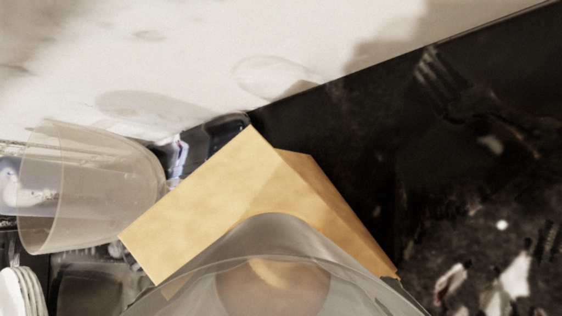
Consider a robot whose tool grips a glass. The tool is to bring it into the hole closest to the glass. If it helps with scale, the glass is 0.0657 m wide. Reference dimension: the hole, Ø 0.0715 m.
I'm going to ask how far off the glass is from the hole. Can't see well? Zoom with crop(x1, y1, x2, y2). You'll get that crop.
crop(120, 86, 350, 316)
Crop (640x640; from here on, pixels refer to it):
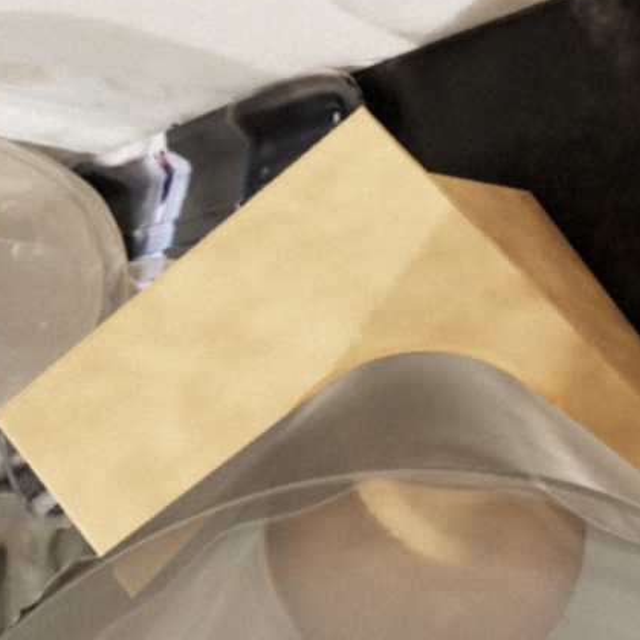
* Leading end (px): (425, 524)
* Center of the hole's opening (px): (427, 523)
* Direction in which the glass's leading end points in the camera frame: [-0.02, 0.13, 0.99]
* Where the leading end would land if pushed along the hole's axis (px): (426, 523)
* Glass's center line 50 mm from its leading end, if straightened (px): (420, 536)
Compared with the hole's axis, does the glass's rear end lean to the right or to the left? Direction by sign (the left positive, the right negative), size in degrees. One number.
-0.8
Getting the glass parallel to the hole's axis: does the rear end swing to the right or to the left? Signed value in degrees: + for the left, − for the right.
0.8
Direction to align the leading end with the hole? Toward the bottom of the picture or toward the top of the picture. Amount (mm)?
0 mm
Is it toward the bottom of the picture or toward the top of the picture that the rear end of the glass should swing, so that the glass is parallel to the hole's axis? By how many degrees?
Up, 9.3°
